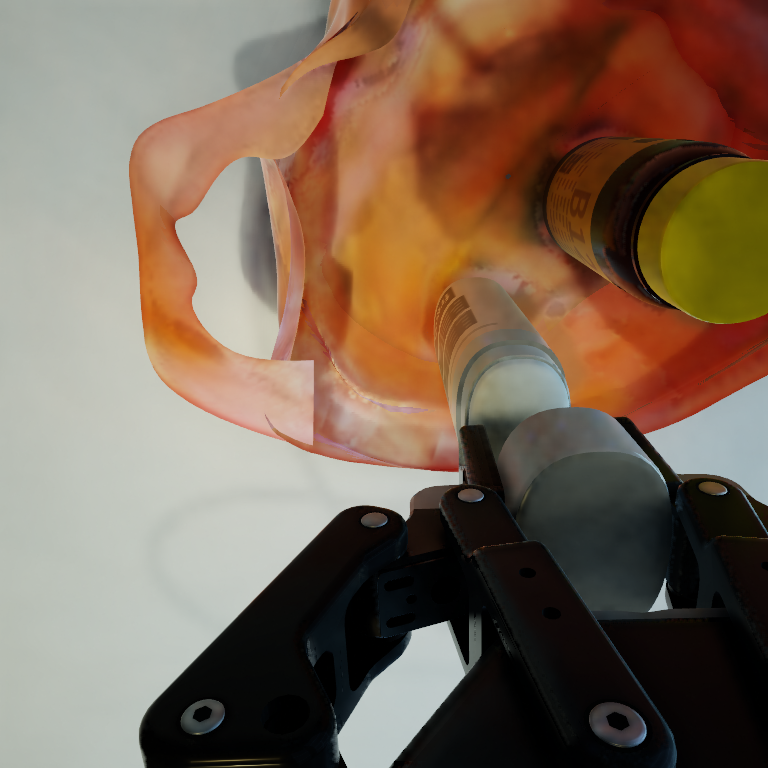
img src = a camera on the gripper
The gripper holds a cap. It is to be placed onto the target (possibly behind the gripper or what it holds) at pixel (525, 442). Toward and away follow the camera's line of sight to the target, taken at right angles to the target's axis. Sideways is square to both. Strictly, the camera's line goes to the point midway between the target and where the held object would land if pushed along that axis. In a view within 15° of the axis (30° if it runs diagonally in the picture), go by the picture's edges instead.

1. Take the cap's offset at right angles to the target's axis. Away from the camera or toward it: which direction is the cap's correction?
Toward the camera.

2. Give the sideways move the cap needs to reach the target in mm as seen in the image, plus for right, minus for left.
-2.2 mm

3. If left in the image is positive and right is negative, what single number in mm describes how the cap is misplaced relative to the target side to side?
-2.2 mm
